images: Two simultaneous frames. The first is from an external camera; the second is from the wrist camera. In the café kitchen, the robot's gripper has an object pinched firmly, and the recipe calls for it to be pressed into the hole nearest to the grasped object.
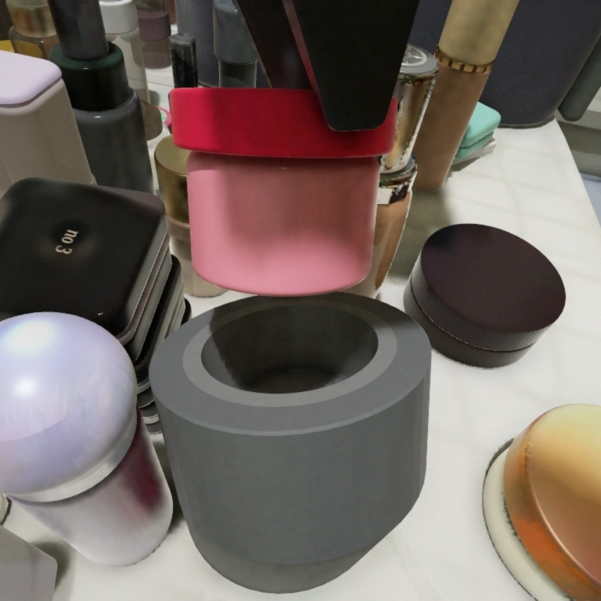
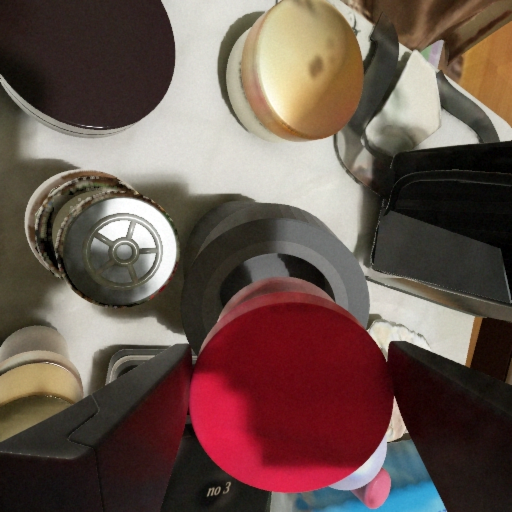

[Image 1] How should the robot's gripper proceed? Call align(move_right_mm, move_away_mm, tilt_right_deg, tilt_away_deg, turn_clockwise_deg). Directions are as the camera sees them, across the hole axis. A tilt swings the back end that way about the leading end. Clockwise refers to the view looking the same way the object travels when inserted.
align(0.0, 0.7, -6, -1, 0)
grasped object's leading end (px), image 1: x=282, y=265
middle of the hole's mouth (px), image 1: x=289, y=341
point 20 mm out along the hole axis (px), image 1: x=283, y=280
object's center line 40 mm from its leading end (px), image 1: x=284, y=111
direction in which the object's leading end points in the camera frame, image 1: [-0.03, 0.92, 0.38]
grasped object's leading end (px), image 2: x=280, y=339
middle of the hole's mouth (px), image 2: x=275, y=311
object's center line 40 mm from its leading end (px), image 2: x=289, y=395
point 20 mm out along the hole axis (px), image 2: x=277, y=333
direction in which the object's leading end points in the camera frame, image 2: [0.00, -0.17, 0.99]
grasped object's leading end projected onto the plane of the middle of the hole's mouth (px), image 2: x=276, y=312
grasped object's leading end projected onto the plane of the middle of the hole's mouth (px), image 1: x=289, y=343
